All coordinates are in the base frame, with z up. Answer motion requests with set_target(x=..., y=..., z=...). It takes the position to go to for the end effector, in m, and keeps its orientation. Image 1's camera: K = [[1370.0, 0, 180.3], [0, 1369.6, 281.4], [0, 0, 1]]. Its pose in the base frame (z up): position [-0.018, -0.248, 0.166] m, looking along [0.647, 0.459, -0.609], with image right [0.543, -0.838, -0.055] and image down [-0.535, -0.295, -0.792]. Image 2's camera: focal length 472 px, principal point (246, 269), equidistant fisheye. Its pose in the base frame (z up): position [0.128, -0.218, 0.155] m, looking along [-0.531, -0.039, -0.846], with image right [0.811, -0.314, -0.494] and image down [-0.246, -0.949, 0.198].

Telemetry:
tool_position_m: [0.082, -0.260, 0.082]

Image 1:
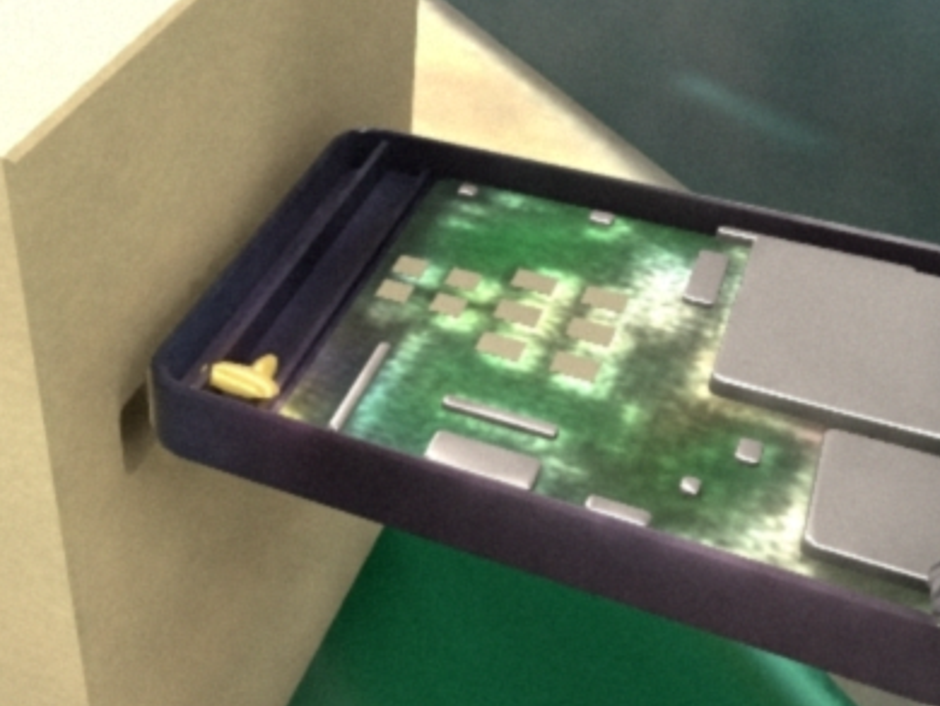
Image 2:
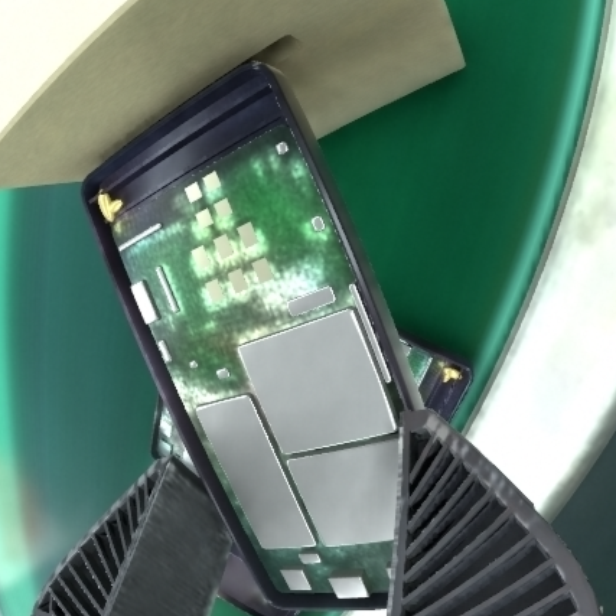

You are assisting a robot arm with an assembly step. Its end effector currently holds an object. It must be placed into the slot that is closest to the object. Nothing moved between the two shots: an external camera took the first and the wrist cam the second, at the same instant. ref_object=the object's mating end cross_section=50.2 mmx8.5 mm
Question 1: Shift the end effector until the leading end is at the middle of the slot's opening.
set_target(x=0.085, y=-0.257, z=0.075)

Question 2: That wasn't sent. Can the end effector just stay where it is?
set_target(x=0.082, y=-0.260, z=0.082)
